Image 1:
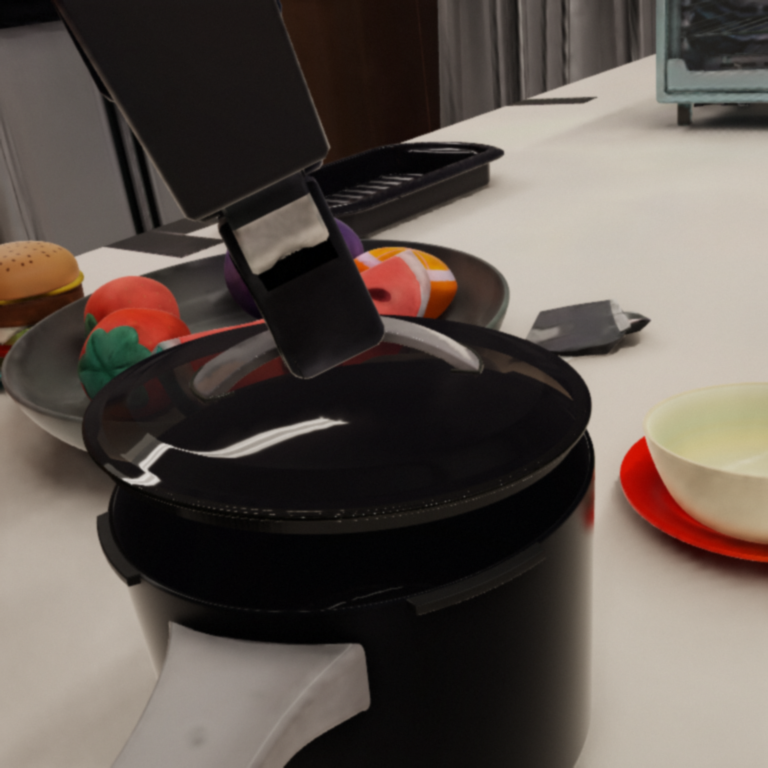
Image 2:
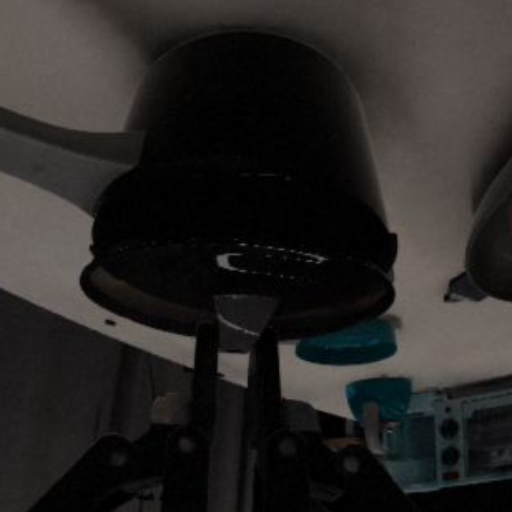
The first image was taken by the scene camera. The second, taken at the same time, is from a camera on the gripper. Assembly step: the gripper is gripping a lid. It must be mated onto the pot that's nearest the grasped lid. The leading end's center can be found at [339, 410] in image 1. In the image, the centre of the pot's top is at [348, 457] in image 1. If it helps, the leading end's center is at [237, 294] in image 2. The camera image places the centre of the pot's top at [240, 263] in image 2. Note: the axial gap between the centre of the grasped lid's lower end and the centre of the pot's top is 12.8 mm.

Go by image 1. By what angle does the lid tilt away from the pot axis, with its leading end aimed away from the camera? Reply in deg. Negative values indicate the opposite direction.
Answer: -2

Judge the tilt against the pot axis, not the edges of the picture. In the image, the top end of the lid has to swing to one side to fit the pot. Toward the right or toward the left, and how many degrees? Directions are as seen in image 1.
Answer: Toward the left, 5°

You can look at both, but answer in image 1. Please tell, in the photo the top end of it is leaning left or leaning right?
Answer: right

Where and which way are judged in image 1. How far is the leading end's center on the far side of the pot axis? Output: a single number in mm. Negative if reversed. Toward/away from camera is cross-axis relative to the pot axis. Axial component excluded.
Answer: -0.6

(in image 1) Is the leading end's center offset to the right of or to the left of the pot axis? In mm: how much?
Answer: Left, 0.3 mm
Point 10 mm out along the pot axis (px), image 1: [342, 419]
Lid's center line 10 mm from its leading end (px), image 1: [337, 369]
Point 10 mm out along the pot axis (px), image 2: [238, 287]
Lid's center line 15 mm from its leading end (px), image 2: [235, 334]
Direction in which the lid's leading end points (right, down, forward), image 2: [0.06, -0.90, 0.42]
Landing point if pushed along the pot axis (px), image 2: [238, 263]
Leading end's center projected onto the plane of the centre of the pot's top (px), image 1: [347, 458]

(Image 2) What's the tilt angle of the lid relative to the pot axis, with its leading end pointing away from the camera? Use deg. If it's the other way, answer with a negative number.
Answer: -6

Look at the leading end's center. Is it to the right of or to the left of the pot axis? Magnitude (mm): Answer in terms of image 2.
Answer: Left, 0.5 mm

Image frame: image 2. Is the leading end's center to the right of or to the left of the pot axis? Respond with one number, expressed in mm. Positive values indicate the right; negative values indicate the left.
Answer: -0.5
